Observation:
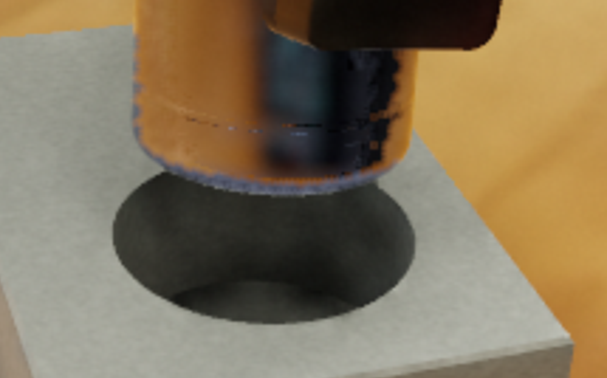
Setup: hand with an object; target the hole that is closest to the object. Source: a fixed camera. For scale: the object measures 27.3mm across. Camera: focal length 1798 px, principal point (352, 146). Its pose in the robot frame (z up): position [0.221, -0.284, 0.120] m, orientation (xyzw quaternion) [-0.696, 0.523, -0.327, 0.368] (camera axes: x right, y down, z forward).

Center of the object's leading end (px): (270, 150)
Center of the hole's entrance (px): (264, 232)
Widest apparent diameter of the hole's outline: 303 px
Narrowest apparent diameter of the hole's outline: 169 px
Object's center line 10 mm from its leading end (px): (276, 53)
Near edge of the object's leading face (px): (267, 202)
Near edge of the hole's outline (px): (259, 324)
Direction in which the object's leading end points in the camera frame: [-0.07, 0.94, 0.35]
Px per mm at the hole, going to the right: 10.1
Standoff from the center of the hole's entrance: 8.5 mm
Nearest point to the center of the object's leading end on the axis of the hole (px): (268, 160)
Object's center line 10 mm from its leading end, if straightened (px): (275, 60)
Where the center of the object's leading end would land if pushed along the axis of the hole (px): (266, 222)
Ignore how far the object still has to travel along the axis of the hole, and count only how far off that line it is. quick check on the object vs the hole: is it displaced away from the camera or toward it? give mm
away from the camera, 1.9 mm
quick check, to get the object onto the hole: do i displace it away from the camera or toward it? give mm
toward the camera, 1.9 mm
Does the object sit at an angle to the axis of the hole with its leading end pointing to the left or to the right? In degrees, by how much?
0 degrees
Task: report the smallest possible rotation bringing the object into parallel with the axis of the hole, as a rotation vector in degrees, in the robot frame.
[2, -10, 0]
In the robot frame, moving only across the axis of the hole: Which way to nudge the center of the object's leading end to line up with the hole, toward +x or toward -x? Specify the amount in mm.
-x, 1.9 mm
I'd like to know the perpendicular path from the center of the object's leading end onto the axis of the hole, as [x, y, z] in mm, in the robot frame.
[-1.9, -0.4, 0.0]
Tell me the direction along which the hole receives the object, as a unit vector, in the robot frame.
[0.00, 0.00, -1.00]
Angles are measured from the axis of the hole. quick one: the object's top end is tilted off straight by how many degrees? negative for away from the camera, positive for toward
-11°
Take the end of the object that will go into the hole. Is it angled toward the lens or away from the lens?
Toward the lens
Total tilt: 11 degrees
